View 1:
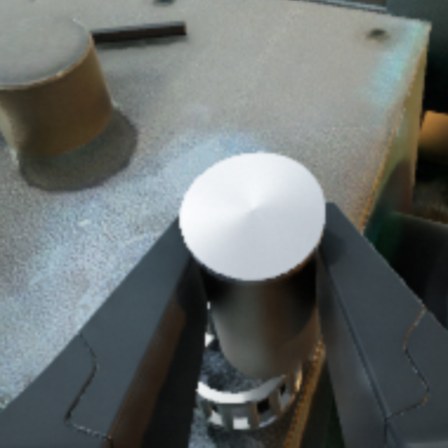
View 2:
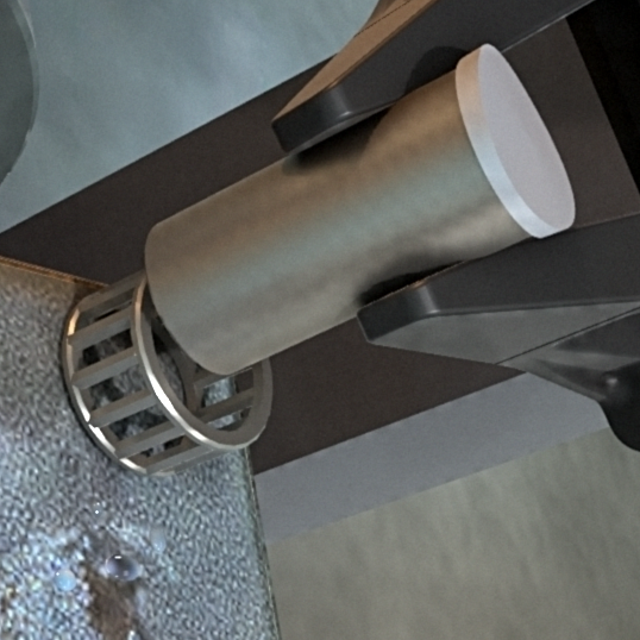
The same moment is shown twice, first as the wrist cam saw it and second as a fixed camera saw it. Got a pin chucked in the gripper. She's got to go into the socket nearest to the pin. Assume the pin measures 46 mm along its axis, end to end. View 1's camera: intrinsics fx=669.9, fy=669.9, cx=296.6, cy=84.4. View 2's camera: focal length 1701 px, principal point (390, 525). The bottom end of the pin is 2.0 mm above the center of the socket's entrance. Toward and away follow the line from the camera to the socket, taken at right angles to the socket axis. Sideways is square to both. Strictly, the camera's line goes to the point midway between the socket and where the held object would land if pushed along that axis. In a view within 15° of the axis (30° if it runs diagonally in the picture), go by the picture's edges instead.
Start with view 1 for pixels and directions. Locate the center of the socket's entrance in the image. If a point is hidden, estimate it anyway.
(237, 342)
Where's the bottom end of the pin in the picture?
(268, 328)
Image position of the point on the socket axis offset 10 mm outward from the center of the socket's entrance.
(231, 316)
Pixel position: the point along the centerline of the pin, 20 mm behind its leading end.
(262, 285)
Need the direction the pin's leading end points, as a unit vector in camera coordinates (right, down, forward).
[0.02, 0.66, 0.75]
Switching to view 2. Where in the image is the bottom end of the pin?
(193, 299)
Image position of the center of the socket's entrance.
(208, 352)
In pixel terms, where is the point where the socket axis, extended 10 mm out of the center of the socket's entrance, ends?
(271, 324)
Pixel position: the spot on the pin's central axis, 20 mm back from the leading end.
(331, 232)
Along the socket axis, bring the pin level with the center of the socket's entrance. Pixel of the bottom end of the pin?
(181, 305)
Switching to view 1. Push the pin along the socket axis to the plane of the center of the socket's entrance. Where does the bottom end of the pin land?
(268, 333)
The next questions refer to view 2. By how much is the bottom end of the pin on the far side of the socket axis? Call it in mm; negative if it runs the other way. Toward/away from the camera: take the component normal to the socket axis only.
-1.1
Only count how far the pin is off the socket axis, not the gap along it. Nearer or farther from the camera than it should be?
nearer
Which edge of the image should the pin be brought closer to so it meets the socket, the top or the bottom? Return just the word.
bottom
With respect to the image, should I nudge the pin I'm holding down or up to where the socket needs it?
down
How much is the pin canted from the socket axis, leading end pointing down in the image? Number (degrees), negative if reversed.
1.2
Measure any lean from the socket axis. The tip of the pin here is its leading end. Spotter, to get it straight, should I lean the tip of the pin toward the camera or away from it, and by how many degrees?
Away from the camera, 7.5°
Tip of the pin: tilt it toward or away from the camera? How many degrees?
Away, 7.5°
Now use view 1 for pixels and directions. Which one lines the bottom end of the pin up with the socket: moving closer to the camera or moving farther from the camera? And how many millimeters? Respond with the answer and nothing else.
0.3 mm closer
